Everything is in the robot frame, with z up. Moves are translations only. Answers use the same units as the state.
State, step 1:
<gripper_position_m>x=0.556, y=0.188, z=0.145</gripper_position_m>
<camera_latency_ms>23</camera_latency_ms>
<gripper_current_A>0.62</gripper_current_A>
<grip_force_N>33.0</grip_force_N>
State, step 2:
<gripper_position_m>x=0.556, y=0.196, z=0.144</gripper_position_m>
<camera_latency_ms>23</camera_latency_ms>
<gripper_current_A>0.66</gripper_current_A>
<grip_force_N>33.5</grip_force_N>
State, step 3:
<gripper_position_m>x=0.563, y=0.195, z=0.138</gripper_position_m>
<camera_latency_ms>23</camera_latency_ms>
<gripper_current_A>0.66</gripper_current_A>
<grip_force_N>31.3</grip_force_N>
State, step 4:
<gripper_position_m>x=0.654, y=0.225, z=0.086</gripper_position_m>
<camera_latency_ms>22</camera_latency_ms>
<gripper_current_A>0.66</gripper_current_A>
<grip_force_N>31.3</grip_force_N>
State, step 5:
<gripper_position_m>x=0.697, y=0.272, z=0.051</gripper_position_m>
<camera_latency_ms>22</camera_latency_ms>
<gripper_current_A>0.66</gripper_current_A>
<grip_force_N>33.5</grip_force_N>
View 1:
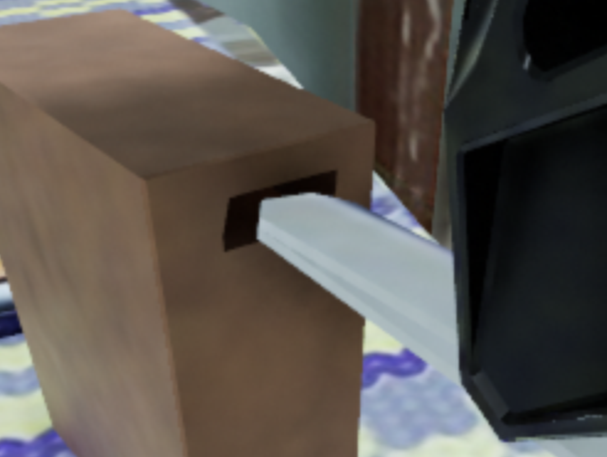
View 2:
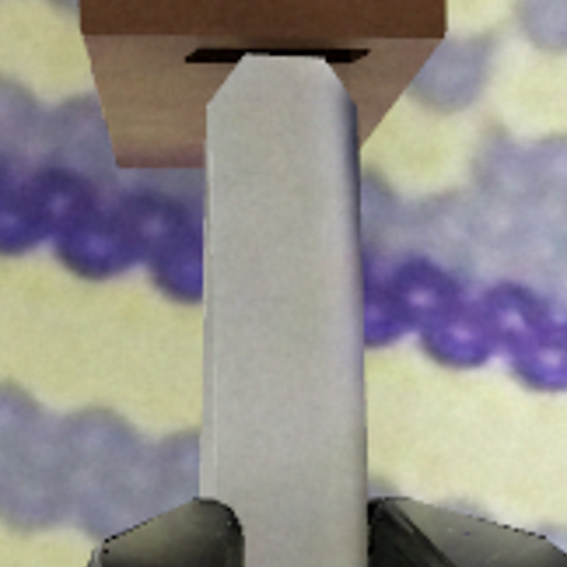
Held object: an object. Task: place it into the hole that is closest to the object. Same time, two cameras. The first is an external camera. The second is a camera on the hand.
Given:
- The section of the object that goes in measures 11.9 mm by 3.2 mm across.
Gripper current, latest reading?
0.66 A

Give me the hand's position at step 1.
x=0.556, y=0.188, z=0.145
